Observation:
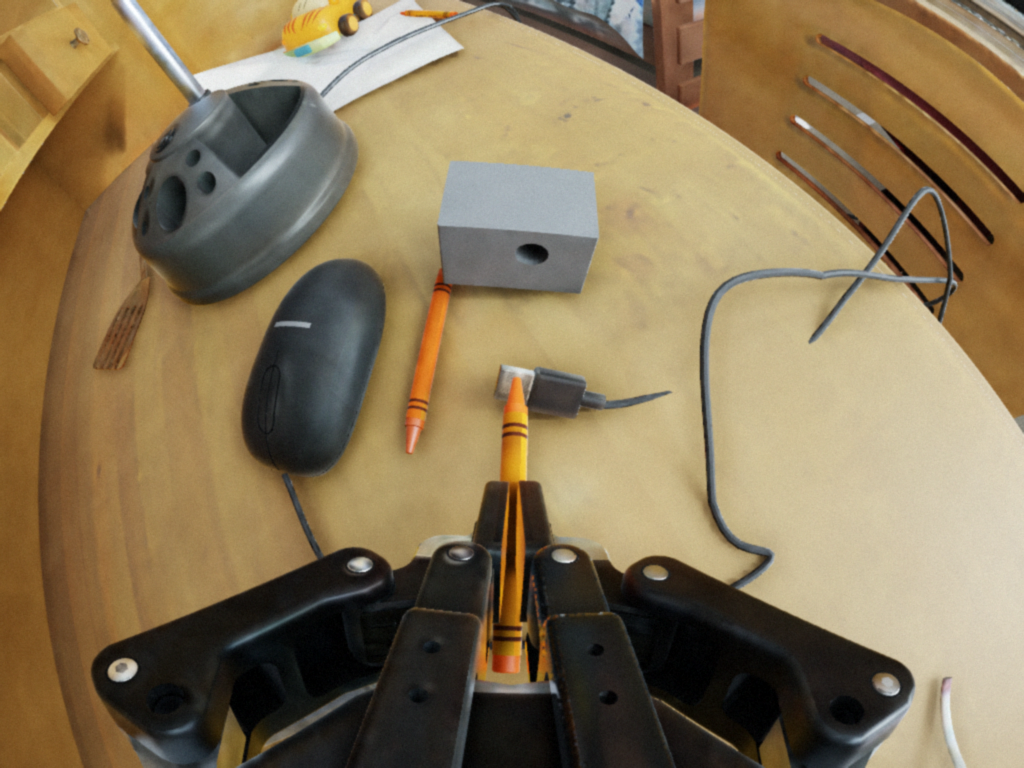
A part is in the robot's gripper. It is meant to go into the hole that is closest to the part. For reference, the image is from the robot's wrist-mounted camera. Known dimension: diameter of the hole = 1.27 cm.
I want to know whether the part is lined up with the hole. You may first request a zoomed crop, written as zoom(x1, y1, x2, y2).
zoom(380, 190, 710, 520)
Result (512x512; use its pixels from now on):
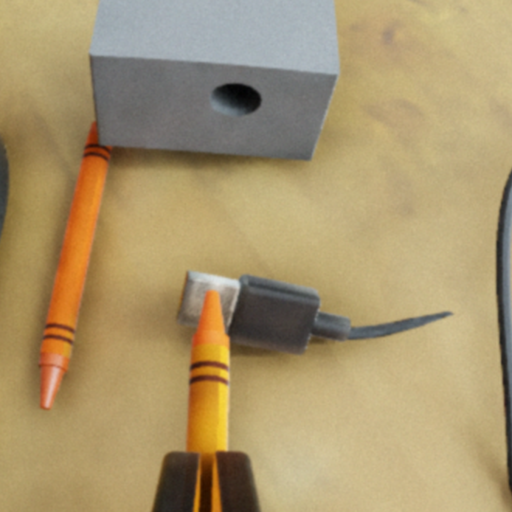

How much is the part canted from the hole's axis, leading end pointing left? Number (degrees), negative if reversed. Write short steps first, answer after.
Leading end at (212, 291)
30 mm back along its center line: (207, 426)
If it were straight, that would be at (205, 430)
The difference has a component of 2.0 px right
At about 5.11 px/mm, that's 2.0 / 5.11 = 0.4 mm
Its back end leans asin(0.4 / 30) = 1° that way, so its leading end points left
So: 1

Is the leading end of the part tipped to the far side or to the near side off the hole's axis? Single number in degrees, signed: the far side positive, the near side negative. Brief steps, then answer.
If it were straight, the part would be seen about 66° from end-on
It's seen about 61° from end-on
Its back end leans 66 - 61 = 5° to the near side, so its leading end points to the far side
So: 5

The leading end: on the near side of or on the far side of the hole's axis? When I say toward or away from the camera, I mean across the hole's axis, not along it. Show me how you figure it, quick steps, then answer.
Leading end at (212, 291), hole at (235, 100)
Gap along the axis ≈ 50.6 mm
Pushed straight in, it lands at (221, 104)
Its miss has a component of 4.6 px to the far side
Scale that way ≈ 2.55 px/mm
Offset = 4.6 / 2.55 = 1.8 mm
So: far side

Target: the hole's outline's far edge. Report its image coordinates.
(234, 116)

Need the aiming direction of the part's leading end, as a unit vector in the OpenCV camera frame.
[0.04, -0.88, 0.48]

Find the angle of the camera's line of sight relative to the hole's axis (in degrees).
51

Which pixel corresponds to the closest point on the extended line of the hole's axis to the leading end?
(228, 289)
